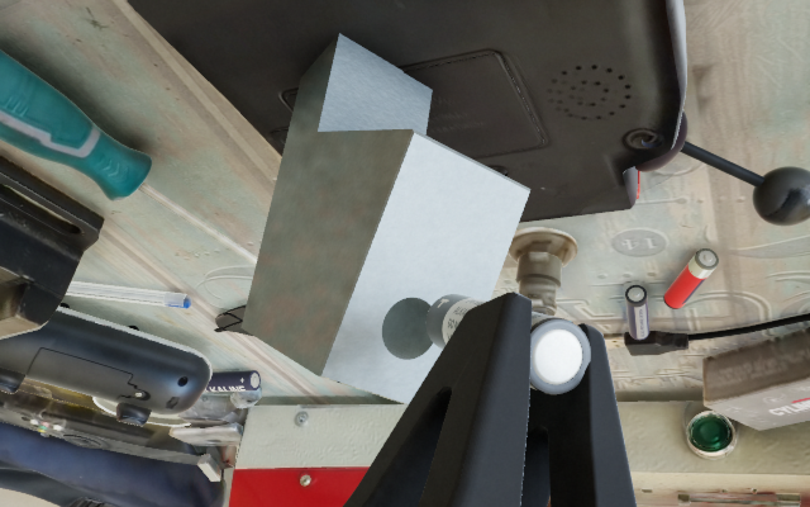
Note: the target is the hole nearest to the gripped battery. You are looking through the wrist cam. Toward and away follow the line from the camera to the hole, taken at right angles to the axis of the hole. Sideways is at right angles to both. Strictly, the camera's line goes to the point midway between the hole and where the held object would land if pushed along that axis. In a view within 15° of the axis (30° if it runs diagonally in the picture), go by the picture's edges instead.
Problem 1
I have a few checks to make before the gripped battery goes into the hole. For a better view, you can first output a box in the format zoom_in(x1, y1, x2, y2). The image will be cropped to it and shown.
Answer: zoom_in(340, 240, 500, 400)
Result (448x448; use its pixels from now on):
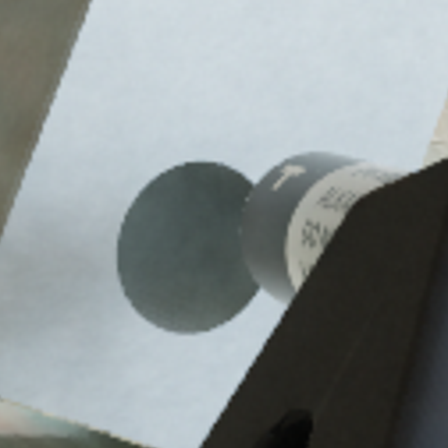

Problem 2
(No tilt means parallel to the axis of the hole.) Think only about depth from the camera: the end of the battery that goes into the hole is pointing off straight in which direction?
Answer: Away from the camera

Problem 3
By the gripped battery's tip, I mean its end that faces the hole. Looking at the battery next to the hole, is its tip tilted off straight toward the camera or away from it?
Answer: Its tip is tilted off away from the camera.

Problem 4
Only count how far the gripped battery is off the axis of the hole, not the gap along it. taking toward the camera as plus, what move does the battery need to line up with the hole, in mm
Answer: -2 mm

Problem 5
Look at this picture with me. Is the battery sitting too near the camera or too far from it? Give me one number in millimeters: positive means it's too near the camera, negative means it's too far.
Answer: +2 mm

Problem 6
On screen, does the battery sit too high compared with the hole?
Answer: Yes

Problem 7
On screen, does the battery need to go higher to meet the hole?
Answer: No
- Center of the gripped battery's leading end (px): (306,227)
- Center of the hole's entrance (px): (196,247)
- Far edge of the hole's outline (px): (266,273)
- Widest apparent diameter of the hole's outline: 177 px
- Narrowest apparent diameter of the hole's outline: 152 px
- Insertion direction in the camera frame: [-0.46, -0.11, 0.88]
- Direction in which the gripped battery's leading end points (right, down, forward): [-0.28, -0.03, 0.96]
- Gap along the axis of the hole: 16 mm
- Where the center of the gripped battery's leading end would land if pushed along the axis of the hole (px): (189,186)
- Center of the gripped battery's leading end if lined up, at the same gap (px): (313,294)
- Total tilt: 13°
